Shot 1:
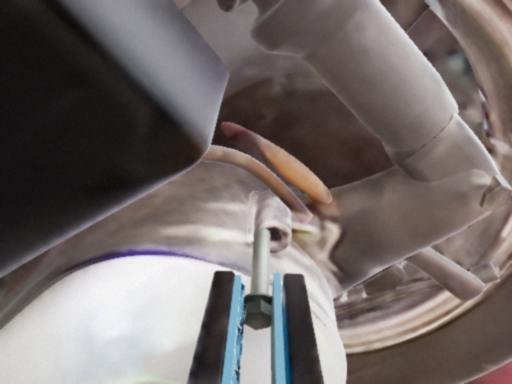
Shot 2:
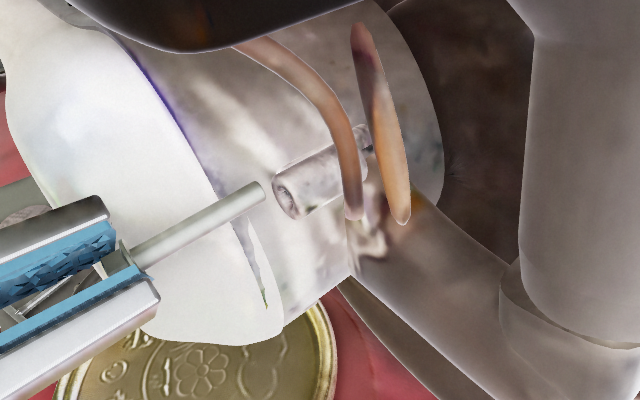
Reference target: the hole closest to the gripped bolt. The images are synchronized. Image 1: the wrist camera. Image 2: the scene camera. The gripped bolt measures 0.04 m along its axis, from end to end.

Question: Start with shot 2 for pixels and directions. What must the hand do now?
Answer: Swing the gripped bolt's tail end 6 degrees nearer to the camera, pivoting on its leading end. Shift the gripped bolt 5.3 mm toward the bottom of the picture and 5.9 mm further from the camera. Then push it straight in.
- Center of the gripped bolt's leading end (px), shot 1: (262, 233)
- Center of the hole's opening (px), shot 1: (272, 238)
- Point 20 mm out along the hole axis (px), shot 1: (271, 271)
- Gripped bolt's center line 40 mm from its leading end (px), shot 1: (258, 321)
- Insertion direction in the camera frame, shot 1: [0.05, -0.49, 0.87]
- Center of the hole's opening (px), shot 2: (285, 198)
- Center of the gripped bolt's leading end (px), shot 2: (261, 189)
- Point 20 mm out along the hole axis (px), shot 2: (223, 233)
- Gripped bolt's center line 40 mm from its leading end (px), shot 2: (110, 275)
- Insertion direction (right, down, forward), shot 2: [0.78, -0.45, 0.44]
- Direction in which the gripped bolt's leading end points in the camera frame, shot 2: [0.80, -0.49, 0.35]
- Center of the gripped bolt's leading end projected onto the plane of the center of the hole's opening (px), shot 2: (283, 178)
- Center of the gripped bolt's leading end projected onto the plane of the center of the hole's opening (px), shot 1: (263, 222)
